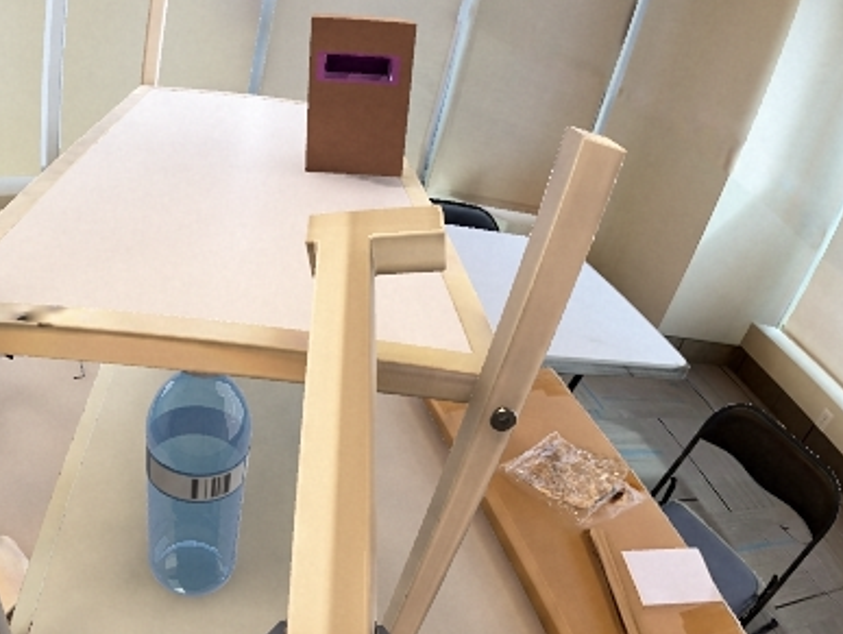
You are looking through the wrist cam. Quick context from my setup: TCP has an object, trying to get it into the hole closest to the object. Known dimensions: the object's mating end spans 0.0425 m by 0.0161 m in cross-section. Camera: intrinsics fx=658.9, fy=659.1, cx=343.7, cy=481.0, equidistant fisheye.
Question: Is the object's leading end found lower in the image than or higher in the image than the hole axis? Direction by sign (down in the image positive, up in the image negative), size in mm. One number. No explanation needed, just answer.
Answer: 19.7

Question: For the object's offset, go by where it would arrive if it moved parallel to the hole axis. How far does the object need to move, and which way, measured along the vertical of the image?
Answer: 19.7 mm toward the top

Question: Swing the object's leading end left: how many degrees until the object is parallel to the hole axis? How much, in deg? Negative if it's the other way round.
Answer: 2

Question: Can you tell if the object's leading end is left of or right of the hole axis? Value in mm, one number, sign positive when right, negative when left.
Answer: 0.9

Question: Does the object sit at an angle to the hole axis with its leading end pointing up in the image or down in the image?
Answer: up

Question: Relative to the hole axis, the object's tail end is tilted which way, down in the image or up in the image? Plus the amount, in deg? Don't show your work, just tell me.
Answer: down, 13 deg

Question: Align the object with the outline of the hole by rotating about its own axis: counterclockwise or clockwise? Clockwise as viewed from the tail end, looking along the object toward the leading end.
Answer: clockwise

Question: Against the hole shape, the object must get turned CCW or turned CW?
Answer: CW
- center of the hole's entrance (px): (358, 67)
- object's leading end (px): (376, 227)
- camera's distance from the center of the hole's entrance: 44.8 cm

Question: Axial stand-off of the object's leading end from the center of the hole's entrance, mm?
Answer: Can't tell exactly from nearly end-on: roughly 202 to 248 mm. A side view would settle it.
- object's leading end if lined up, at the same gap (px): (374, 170)
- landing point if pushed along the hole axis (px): (359, 96)
